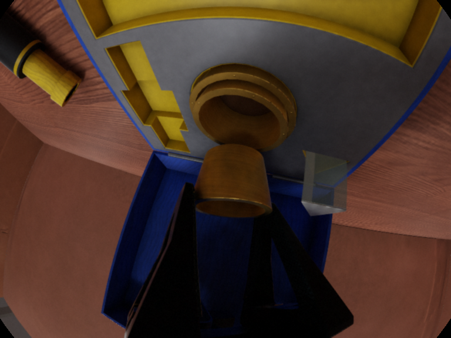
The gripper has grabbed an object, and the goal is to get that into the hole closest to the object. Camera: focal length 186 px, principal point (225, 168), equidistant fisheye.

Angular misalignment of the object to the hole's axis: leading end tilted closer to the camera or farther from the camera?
farther

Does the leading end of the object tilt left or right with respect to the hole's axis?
left

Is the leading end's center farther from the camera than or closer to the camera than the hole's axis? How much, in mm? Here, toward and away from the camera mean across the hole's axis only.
farther, 19.8 mm

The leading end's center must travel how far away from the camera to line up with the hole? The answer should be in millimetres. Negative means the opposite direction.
-19.8

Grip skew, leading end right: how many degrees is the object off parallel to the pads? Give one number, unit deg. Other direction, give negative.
0

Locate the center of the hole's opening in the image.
(238, 126)

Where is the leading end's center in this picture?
(234, 159)

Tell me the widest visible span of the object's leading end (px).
59 px

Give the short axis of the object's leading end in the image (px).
29 px

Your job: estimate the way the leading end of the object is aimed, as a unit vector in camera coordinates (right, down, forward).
[0.09, -0.90, 0.43]

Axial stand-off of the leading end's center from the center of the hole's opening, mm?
9.2 mm

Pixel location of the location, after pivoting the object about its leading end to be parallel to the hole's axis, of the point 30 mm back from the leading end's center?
(220, 208)

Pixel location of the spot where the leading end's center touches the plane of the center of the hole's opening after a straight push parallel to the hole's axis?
(238, 146)
